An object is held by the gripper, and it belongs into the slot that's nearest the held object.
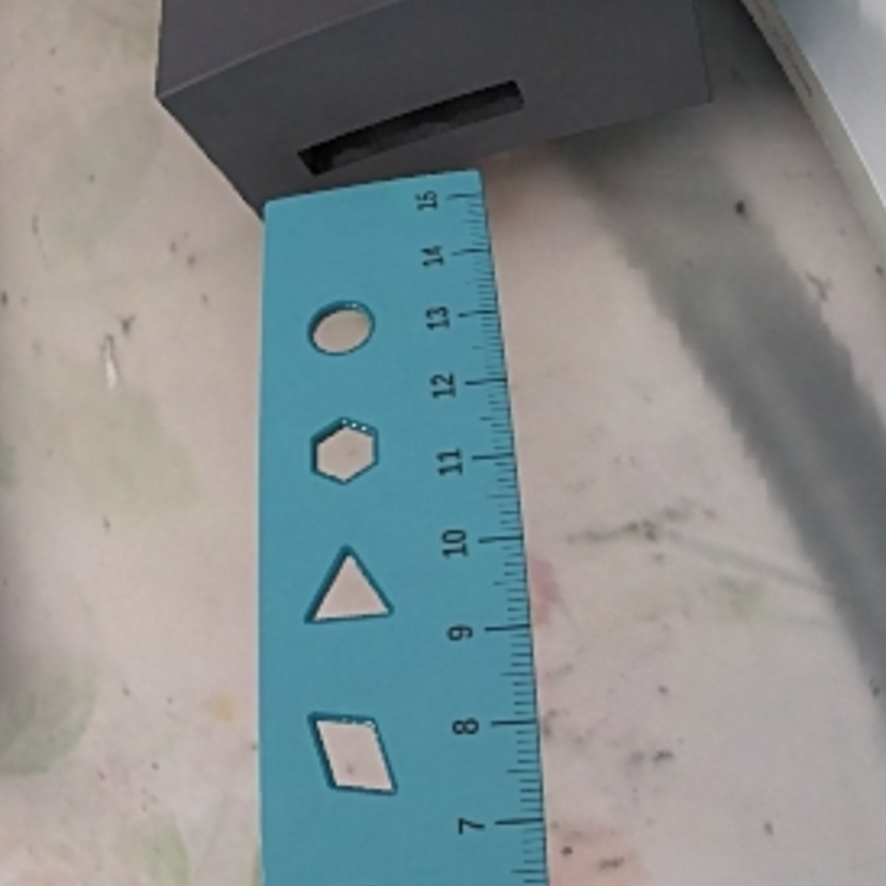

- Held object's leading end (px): x=371, y=186
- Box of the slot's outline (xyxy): [295, 79, 526, 177]
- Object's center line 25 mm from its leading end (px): x=378, y=329
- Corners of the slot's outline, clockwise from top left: x=295, y=152, x=515, y=79, x=526, y=108, x=313, y=177
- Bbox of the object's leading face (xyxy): [264, 168, 481, 208]
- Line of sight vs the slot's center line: 41°
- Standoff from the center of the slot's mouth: 15.9 mm
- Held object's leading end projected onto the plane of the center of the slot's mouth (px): x=361, y=114
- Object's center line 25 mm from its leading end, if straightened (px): x=391, y=326

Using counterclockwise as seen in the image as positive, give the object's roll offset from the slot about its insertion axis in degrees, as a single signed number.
-11

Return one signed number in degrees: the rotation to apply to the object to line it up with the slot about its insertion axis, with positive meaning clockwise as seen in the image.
-11

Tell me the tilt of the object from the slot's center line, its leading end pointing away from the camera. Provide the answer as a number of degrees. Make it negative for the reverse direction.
0

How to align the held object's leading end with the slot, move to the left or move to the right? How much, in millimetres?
Right, 6.6 mm

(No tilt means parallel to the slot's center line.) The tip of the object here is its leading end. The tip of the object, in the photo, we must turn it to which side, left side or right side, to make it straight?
left

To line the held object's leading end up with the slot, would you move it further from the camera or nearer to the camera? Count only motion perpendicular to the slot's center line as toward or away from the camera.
Further
